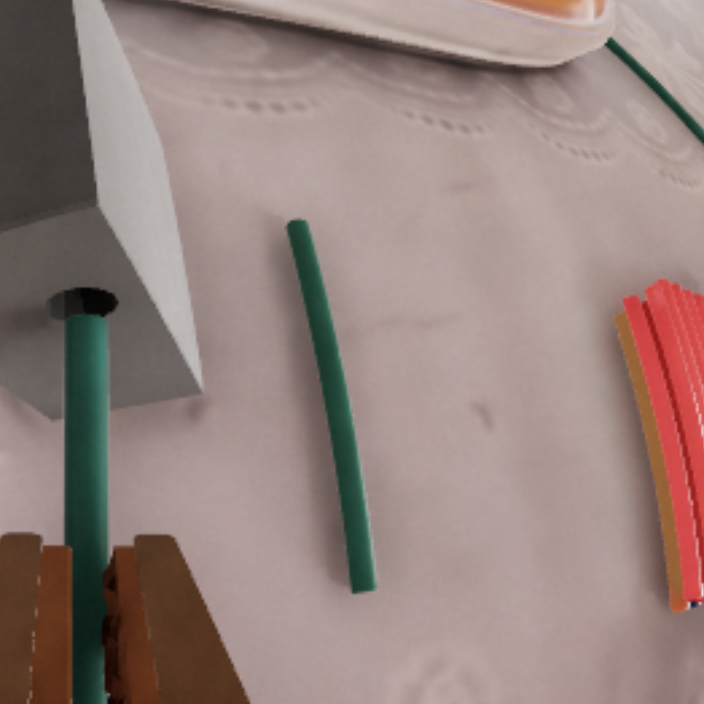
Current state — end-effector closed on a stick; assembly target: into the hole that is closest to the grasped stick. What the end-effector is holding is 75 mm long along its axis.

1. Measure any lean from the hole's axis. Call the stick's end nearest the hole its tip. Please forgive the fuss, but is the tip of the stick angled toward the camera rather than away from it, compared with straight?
Yes
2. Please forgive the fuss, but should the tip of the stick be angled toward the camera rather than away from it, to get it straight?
No
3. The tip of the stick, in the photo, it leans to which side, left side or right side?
right
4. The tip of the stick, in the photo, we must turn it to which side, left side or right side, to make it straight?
left
